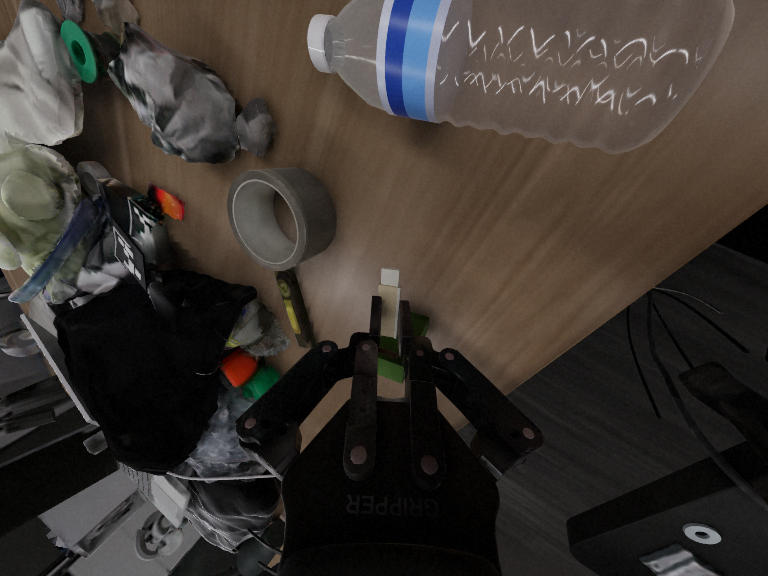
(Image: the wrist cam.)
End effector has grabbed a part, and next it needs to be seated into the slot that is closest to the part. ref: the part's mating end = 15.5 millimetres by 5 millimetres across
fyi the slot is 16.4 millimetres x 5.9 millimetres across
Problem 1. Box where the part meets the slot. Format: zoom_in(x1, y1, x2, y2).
zoom_in(310, 250, 450, 390)
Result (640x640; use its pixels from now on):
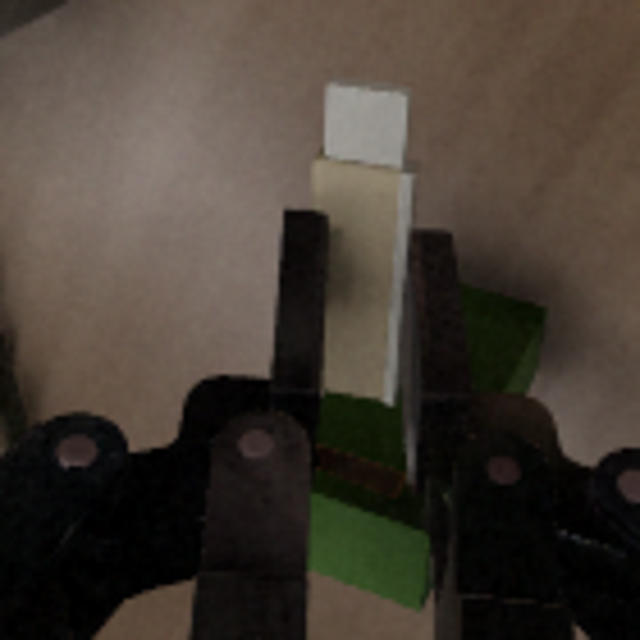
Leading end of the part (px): (351, 388)
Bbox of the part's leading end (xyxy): [304, 372, 398, 405]
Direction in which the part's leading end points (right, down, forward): [-0.04, 0.87, 0.49]
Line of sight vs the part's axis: 50.5°
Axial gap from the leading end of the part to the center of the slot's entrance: 21.1 mm
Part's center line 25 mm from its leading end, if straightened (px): (362, 261)
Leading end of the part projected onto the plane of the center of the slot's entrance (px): (343, 485)
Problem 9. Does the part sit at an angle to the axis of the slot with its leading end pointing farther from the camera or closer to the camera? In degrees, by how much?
1.4° farther
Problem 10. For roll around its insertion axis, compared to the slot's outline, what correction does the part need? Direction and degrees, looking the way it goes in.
Clockwise 10.4°
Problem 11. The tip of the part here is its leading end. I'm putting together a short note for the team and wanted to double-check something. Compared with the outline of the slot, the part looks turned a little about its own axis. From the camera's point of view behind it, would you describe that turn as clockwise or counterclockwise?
Counterclockwise
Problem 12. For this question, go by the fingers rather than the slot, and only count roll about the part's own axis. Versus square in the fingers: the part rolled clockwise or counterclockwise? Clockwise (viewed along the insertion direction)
Clockwise
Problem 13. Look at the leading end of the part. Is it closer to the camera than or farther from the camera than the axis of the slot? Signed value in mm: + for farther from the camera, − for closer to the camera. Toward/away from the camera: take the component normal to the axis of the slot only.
-4.1
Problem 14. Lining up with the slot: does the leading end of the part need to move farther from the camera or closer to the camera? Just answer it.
Farther
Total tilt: 1.9°
